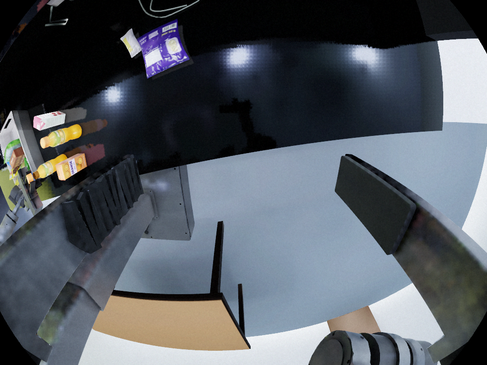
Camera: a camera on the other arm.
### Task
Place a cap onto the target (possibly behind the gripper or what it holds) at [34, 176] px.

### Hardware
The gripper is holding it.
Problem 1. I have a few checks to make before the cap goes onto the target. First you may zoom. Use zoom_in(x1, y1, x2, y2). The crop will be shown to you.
zoom_in(0, 120, 100, 220)
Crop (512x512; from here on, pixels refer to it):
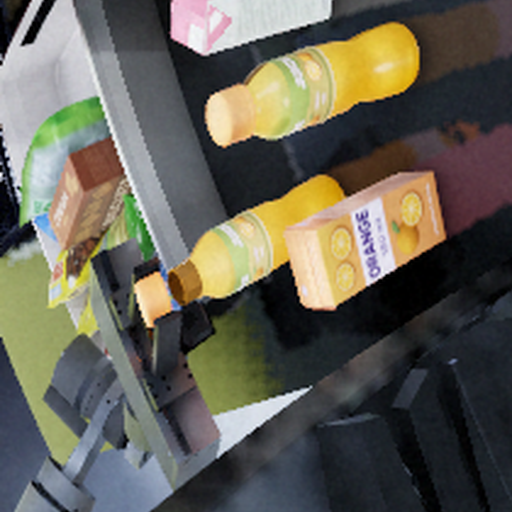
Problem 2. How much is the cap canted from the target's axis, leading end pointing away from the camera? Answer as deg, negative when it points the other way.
-17
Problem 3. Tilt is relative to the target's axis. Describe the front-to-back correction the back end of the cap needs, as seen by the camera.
Leaning toward the camera
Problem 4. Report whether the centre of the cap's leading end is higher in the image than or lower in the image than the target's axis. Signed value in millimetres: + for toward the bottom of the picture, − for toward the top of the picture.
0
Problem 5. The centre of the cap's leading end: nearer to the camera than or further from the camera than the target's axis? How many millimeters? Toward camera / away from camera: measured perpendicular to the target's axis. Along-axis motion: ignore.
Unclear from this view: probably between 1 mm further and 17 mm further. A closer look or another angle would help.
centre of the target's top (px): (176, 287)
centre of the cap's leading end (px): (164, 294)
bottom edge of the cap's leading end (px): (172, 317)
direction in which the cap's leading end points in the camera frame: [0.26, -0.38, 0.89]
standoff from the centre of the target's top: 7 mm
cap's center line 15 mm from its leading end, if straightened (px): (148, 304)
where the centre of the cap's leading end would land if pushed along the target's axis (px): (172, 290)
